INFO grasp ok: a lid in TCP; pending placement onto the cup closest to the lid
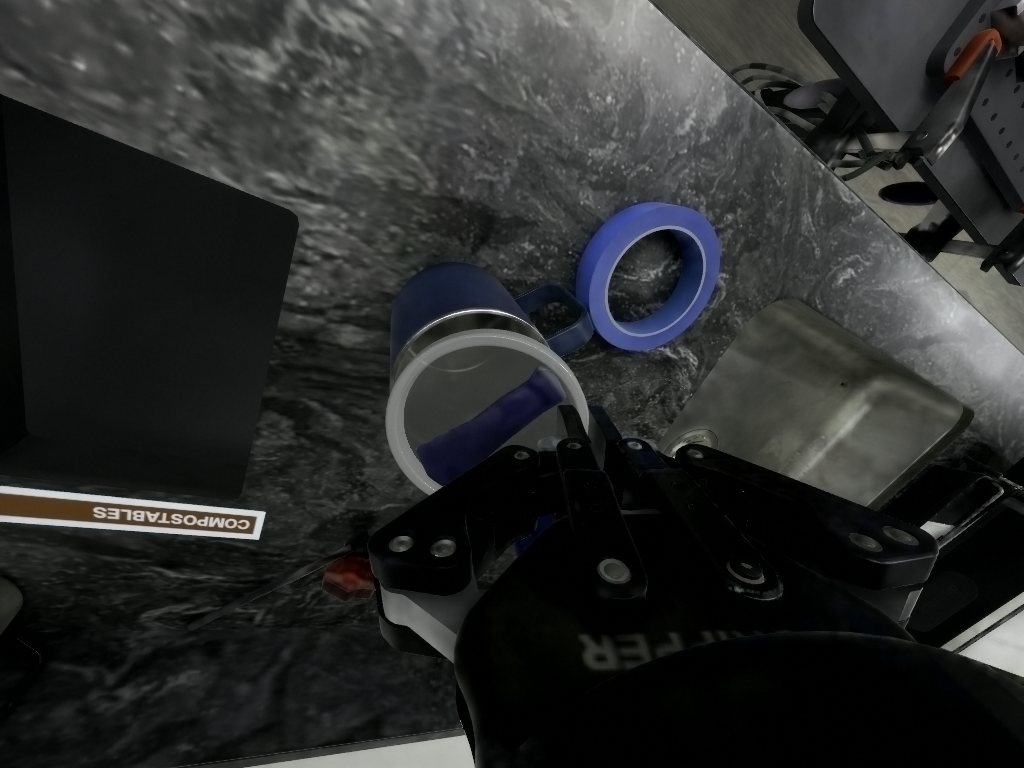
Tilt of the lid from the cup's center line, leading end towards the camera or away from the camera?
Away

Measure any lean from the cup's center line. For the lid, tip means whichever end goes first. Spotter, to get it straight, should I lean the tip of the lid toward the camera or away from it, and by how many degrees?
Toward the camera, 12°

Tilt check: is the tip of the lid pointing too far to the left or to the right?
right

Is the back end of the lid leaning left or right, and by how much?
Left, 11°

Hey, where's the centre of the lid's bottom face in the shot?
(488, 423)

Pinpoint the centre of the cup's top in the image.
(477, 389)

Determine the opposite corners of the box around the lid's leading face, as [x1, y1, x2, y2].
[390, 328, 585, 501]

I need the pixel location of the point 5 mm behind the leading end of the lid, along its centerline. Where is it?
(488, 429)

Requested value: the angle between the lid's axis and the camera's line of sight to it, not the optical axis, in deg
29

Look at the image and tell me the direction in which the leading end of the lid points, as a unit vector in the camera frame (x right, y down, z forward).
[-0.01, -0.39, 0.92]

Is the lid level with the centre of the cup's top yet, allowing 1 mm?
No

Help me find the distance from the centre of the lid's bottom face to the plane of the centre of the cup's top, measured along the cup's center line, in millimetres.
28

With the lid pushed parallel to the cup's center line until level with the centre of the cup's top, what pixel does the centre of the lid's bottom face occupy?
(477, 391)
